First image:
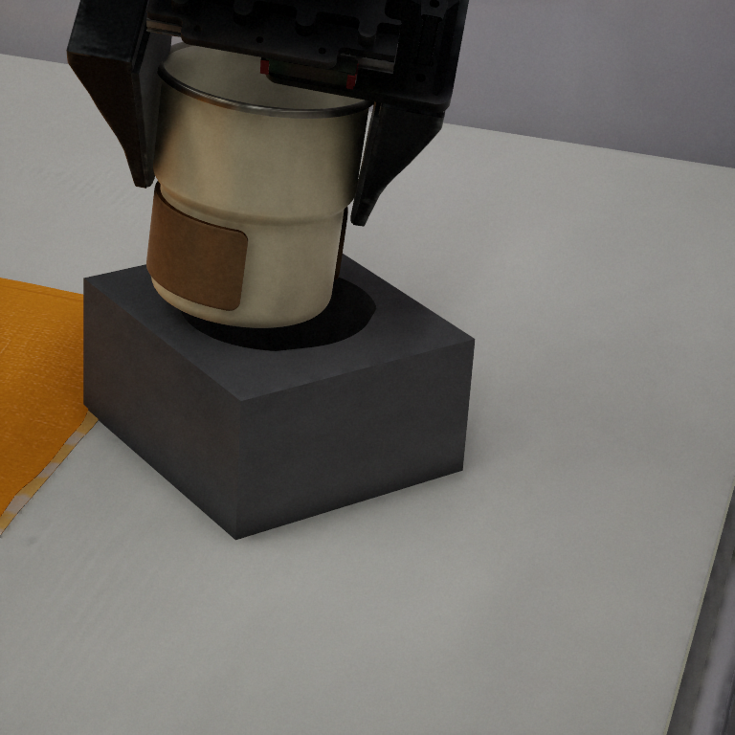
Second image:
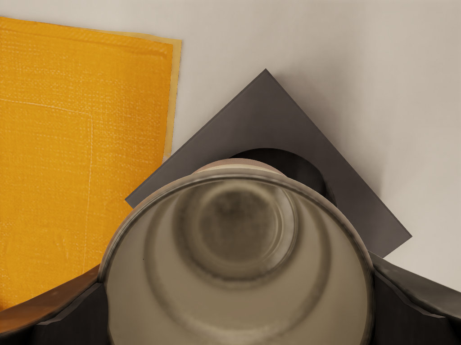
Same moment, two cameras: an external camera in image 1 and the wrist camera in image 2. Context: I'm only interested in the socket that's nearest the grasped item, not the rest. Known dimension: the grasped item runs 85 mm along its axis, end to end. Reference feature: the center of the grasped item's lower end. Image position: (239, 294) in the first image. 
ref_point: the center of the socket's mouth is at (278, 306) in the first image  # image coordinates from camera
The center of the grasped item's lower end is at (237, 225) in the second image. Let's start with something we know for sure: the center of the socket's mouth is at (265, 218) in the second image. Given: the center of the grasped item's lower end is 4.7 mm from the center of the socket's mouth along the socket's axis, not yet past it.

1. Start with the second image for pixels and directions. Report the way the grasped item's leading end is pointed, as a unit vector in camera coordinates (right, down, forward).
[0.02, -0.14, 0.99]
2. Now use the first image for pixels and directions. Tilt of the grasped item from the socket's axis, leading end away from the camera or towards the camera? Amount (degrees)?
2 degrees towards
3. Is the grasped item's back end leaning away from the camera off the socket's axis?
Yes
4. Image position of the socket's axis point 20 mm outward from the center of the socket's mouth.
(281, 256)
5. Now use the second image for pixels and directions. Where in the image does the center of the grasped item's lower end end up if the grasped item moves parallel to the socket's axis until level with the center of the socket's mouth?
(238, 222)
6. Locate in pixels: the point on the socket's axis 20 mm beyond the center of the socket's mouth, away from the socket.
(265, 231)
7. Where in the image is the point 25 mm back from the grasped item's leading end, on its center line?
(237, 241)
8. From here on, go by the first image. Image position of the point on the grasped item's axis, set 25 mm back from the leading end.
(248, 230)
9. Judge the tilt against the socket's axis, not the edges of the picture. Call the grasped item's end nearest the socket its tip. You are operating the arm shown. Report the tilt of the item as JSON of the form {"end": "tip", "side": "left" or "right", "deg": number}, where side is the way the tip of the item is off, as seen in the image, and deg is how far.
{"end": "tip", "side": "left", "deg": 5}
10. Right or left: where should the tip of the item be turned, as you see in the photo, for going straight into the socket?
right
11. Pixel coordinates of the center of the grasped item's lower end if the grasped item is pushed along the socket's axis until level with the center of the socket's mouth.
(239, 305)
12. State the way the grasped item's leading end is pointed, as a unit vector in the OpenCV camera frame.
[-0.14, 0.89, 0.42]
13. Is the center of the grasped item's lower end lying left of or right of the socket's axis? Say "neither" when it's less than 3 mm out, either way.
Left
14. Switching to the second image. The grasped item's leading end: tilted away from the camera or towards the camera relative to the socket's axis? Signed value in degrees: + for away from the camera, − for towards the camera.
+3
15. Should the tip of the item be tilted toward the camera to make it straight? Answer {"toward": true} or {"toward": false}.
{"toward": true}
